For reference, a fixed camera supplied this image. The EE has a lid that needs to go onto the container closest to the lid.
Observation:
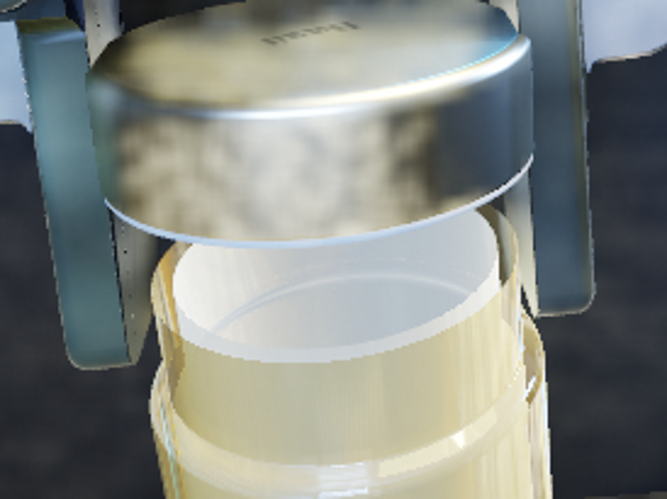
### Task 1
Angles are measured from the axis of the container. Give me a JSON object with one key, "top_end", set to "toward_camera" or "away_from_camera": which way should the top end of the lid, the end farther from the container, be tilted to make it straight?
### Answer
{"top_end": "toward_camera"}

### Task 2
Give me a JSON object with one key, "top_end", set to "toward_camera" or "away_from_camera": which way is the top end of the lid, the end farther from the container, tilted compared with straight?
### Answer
{"top_end": "away_from_camera"}

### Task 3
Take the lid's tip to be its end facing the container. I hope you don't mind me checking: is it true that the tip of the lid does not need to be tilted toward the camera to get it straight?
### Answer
Yes

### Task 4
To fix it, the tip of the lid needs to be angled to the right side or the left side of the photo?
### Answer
It needs to be angled to the right side.

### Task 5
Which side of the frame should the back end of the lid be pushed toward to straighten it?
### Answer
Left

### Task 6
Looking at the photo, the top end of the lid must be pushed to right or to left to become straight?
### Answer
left
